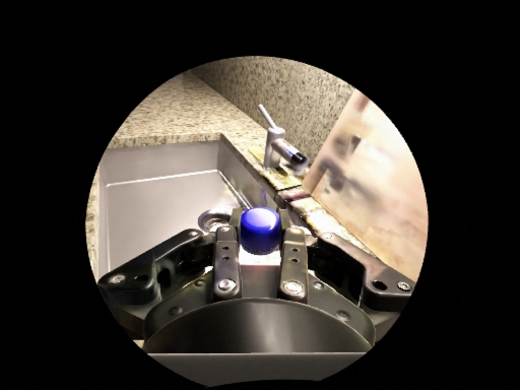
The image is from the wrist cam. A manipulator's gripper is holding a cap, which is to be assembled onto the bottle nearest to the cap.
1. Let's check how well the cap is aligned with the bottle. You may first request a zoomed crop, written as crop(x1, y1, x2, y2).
crop(200, 190, 310, 300)
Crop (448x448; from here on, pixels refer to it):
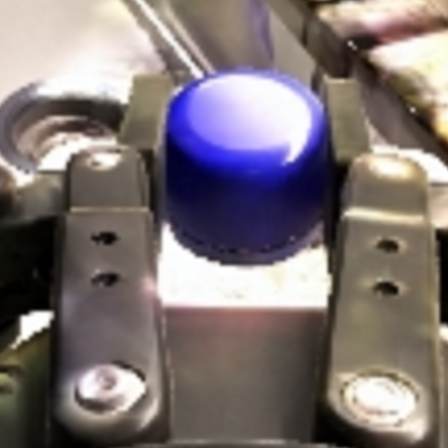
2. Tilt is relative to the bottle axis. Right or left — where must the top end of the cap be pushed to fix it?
It must be pushed to the right.
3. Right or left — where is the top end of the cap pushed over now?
It is pushed over to the left.
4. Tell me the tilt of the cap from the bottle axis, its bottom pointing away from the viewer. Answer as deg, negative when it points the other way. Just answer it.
0
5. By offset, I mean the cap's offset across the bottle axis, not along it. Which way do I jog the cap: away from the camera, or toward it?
toward
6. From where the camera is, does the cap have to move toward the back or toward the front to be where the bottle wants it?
front
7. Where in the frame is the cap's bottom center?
[245, 207]
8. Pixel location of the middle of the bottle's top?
[227, 264]
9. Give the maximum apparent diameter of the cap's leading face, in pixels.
161 px
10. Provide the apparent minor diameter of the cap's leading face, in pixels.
115 px
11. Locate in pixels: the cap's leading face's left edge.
[165, 201]
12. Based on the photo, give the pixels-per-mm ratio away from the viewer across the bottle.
4.0
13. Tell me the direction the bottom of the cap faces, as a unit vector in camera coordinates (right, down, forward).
[0.01, 0.83, 0.56]
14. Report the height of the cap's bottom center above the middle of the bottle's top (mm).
11.5 mm
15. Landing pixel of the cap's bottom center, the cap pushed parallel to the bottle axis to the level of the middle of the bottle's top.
[238, 249]
